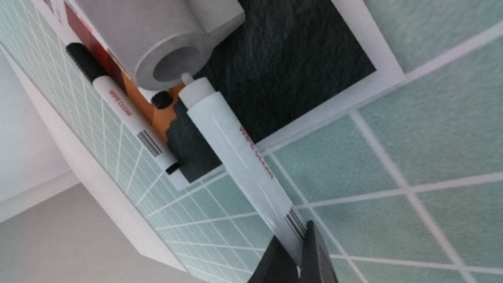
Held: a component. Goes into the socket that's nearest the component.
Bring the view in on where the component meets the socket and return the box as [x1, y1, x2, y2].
[110, 20, 310, 220]
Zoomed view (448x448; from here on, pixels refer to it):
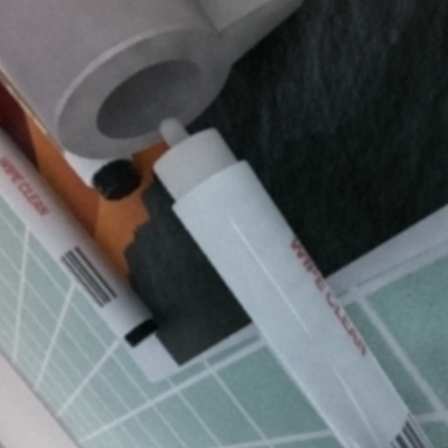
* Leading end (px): (164, 119)
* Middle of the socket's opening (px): (152, 102)
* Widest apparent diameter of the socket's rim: 119 px
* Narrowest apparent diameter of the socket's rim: 60 px
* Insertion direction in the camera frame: [-0.57, -0.82, -0.08]
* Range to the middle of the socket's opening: 7.6 cm
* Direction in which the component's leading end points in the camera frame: [-0.54, -0.82, -0.20]
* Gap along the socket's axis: 2 mm
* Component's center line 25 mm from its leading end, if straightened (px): (248, 237)
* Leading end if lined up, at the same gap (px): (159, 112)
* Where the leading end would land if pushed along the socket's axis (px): (158, 110)
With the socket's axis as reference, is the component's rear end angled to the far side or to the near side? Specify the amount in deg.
Far side, 6.8°
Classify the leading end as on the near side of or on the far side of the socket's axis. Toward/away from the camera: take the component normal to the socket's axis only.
Far side
